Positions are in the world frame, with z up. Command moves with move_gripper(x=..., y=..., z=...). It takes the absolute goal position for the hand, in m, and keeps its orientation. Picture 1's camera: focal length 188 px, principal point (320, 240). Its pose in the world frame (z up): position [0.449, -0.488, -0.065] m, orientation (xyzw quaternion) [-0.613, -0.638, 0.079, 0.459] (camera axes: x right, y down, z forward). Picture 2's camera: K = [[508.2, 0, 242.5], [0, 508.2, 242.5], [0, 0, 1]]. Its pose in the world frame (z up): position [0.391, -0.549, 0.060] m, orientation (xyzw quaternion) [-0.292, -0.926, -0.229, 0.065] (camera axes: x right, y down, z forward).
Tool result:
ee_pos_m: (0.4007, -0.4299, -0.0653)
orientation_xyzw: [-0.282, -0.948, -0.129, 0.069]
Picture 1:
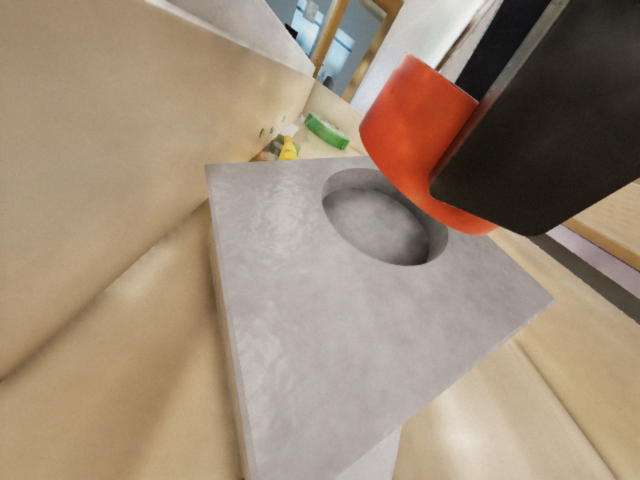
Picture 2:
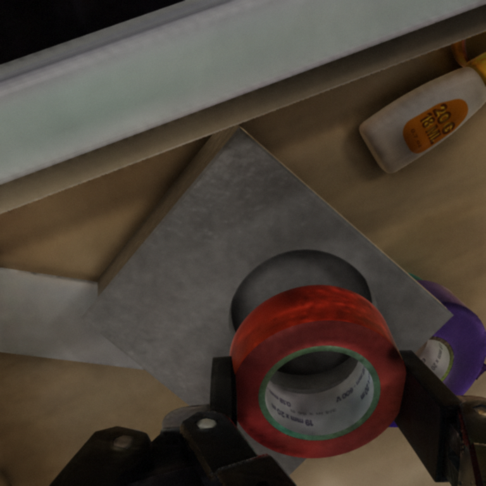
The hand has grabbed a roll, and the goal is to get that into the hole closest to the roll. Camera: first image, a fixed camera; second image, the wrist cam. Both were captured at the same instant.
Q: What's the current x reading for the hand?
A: 0.4007 m
